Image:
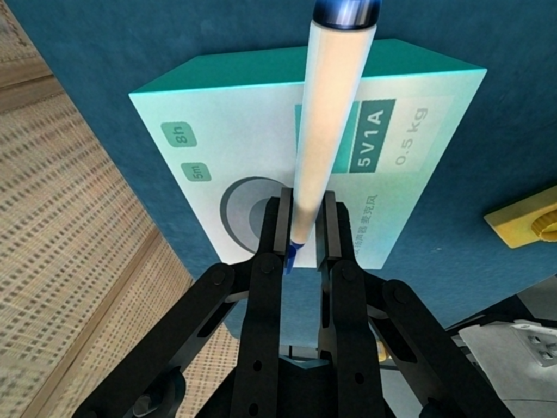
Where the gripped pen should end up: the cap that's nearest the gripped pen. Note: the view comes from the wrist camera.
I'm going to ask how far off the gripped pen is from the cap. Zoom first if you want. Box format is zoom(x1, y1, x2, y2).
zoom(260, 190, 360, 290)
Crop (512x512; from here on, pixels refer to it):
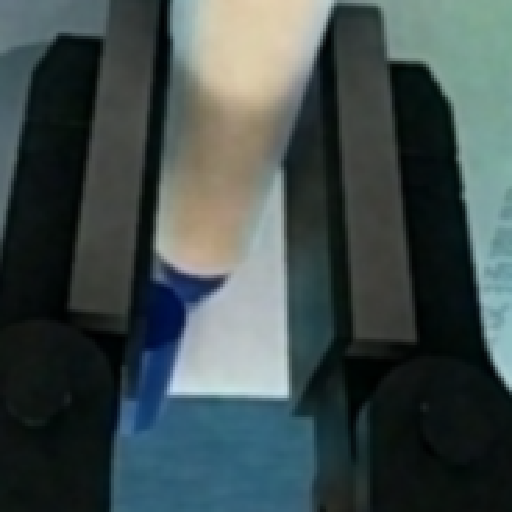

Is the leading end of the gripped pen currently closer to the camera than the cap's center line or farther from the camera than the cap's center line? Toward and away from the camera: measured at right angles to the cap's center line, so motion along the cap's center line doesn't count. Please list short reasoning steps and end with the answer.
Leading end at (190, 291), cap at (144, 312)
Gap along the axis ≈ 13.0 mm
Pushed straight in, it lands at (180, 337)
Its miss has a component of 16.7 px closer to the camera
Scale that way ≈ 5.22 px/mm
Offset = 16.7 / 5.22 = 3.2 mm
=> closer

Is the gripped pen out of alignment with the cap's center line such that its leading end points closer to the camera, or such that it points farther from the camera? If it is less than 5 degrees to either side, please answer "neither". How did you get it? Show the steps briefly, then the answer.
If it were straight, the gripped pen would be seen about 35° from end-on
It's seen about 23° from end-on
Its tail end leans 35 - 23 = 12° closer to the camera, so its leading end points farther from the camera
=> farther
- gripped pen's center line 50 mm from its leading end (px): (226, 116)
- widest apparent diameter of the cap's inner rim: 80 px
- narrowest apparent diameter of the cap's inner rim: 67 px
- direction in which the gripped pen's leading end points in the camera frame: [0.00, 0.55, 0.83]
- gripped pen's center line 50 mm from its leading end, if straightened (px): (243, 48)
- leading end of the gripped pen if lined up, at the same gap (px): (152, 266)
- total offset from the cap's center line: 7.2 mm
